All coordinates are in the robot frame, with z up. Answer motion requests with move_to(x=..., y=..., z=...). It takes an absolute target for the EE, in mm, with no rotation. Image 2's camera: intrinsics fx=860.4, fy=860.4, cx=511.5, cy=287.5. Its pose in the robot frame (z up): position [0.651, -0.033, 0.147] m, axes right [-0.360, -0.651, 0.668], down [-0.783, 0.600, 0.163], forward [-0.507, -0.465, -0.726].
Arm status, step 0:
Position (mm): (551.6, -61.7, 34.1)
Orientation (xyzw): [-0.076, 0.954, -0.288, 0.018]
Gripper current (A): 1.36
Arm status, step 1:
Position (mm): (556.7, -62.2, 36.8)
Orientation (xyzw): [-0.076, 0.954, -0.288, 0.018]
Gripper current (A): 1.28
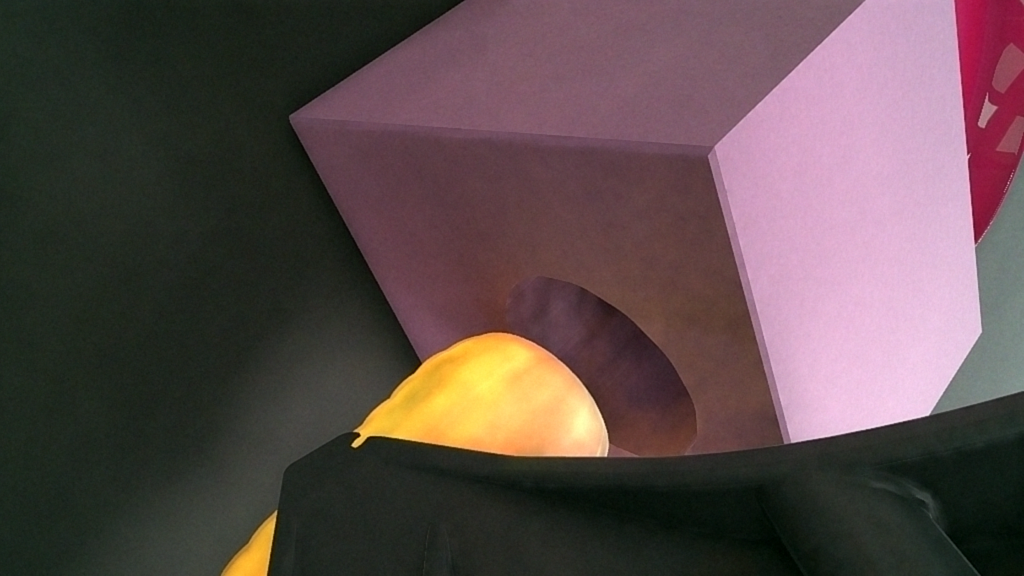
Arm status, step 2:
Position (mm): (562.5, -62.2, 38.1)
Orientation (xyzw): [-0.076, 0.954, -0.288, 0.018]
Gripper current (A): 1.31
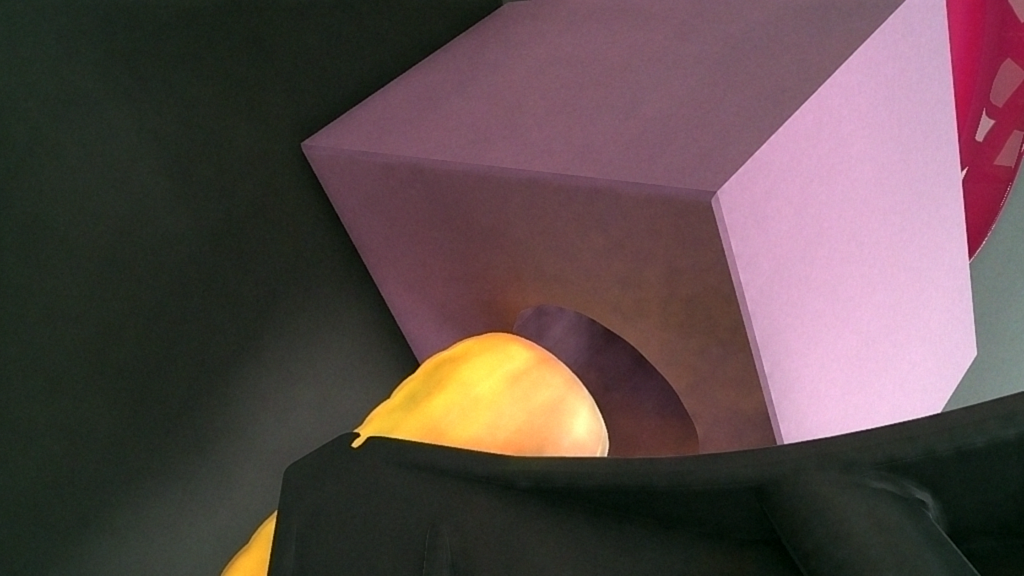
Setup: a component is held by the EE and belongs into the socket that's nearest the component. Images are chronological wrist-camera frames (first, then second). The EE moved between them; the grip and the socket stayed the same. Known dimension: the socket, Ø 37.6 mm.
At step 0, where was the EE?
(551.6, -61.7, 34.1)
